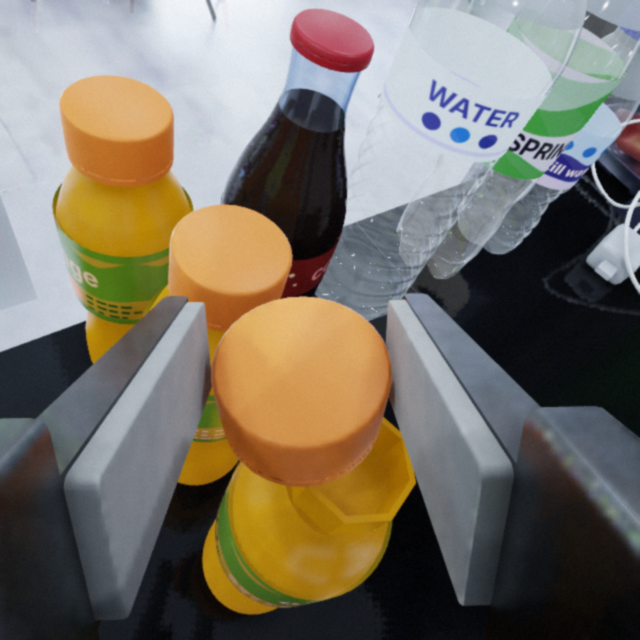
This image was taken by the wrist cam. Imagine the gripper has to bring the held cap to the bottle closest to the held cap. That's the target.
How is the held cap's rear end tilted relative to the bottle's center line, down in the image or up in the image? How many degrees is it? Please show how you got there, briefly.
Leading end at x=302, y=408
10 mm back along its center line: x=302, y=383
If it were straight, that would be at x=315, y=387
The difference has a component of 2.9 px up in the image
At about 4.81 px/mm, that's 2.9 / 4.81 = 0.6 mm
Its rear end leans asin(0.6 / 10) = 3° that way, so its leading end points down in the image
So: 3° up

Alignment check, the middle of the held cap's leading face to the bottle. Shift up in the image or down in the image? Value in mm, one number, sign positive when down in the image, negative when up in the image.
+7.0

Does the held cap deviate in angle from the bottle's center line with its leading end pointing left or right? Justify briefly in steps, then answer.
Leading end at x=302, y=408
10 mm back along its center line: x=302, y=383
If it were straight, that would be at x=315, y=387
The difference has a component of 12.5 px left
At about 5.18 px/mm, that's 12.5 / 5.18 = 2.4 mm
Its rear end leans asin(2.4 / 10) = 14° that way, so its leading end points right
So: Right

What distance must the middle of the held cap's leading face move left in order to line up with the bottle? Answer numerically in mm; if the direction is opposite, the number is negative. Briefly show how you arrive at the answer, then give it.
Leading end at x=302, y=408, bottle at x=359, y=461
Gap along the axis ≈ 8.7 mm
Pushed straight on, it lands at x=292, y=423
Its miss has a component of 66.6 px left
Scale that way ≈ 4.39 px/mm
Offset = 66.6 / 4.39 = 15.2 mm
So: -15.2

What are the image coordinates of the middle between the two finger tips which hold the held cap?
x=297, y=343
